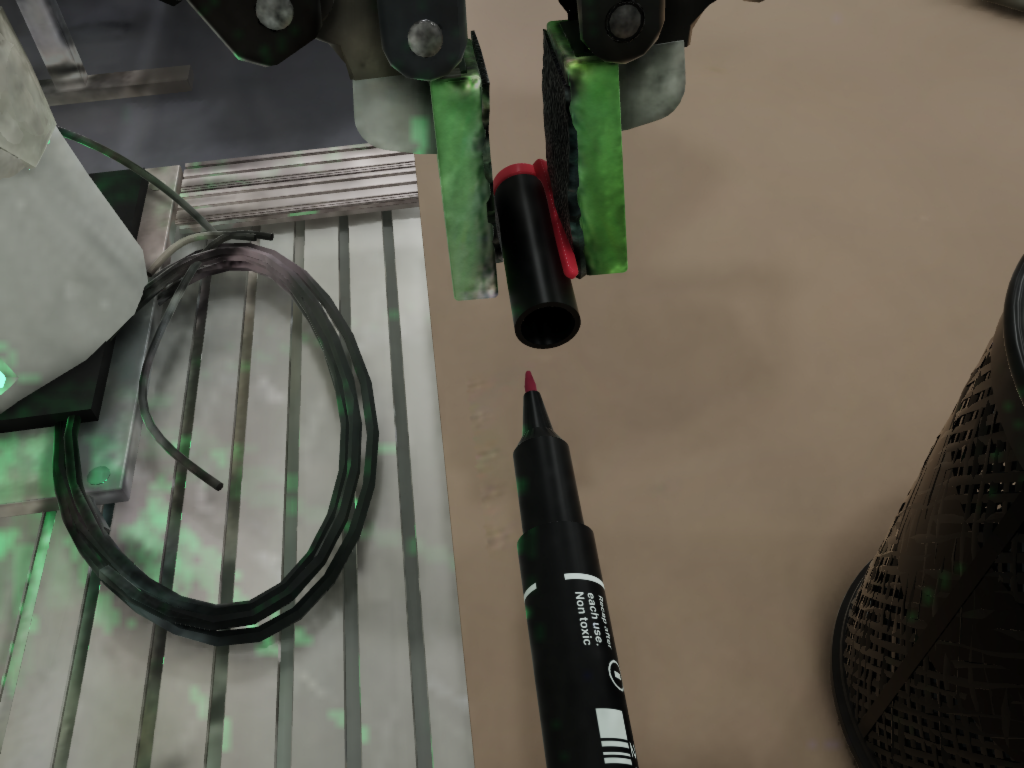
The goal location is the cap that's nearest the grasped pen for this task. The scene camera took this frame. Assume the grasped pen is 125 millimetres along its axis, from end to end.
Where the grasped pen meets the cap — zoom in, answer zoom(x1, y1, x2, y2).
zoom(360, 210, 630, 480)
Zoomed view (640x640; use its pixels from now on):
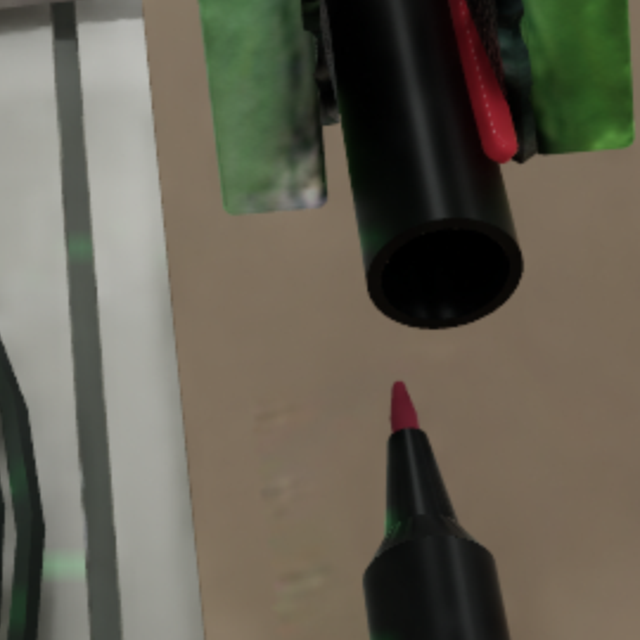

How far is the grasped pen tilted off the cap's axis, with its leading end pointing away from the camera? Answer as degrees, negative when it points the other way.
-1

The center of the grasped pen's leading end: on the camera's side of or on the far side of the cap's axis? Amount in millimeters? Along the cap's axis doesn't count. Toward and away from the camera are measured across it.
far side, 3.3 mm

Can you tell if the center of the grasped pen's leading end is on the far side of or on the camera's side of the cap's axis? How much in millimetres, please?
far side, 3.3 mm

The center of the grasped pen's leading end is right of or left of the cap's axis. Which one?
left

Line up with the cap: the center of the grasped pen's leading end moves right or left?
right

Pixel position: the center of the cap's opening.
[445, 275]

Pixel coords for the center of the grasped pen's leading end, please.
[398, 382]

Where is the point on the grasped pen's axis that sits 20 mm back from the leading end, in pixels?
[438, 628]

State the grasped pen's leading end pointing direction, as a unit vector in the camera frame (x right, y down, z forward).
[-0.11, -0.77, 0.63]

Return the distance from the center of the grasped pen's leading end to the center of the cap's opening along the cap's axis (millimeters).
5.8 mm

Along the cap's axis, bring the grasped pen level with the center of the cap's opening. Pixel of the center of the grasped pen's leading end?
[387, 319]

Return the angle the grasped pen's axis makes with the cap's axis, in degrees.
1°
